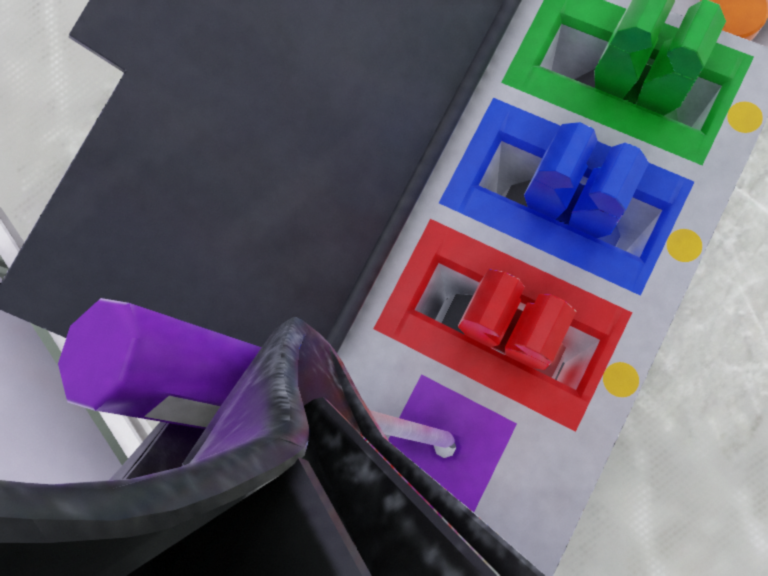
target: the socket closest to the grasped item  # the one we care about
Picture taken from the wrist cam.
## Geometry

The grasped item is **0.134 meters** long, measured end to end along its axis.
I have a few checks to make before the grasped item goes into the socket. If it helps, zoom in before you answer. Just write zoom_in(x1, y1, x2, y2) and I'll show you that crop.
zoom_in(380, 390, 490, 500)
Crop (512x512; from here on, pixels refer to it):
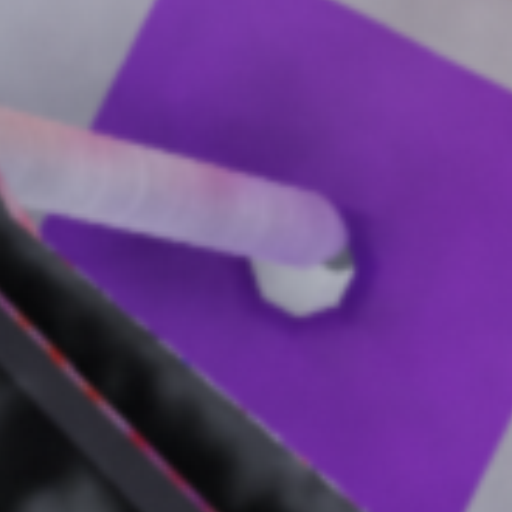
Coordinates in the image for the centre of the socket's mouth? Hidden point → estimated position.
(300, 264)
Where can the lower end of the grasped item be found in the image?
(330, 236)
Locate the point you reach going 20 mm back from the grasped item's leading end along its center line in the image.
(196, 203)
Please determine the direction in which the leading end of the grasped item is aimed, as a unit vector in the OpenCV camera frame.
[0.49, 0.28, 0.82]
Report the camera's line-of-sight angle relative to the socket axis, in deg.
3
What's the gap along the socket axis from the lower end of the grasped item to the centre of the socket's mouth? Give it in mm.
Can't tell exactly when looking along the axis: probably 0 to 14 mm. A side view would help.
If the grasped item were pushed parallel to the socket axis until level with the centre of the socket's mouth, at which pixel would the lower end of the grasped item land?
(331, 234)
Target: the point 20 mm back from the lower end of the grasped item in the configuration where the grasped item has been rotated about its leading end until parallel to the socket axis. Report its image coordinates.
(318, 245)
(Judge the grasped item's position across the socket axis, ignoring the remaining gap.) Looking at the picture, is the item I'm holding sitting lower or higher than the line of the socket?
higher
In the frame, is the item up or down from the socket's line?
It's up from the line in the frame.
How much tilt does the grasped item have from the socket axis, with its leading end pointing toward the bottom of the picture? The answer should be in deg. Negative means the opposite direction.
7
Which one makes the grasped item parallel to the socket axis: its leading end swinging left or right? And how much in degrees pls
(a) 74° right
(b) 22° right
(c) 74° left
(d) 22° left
d
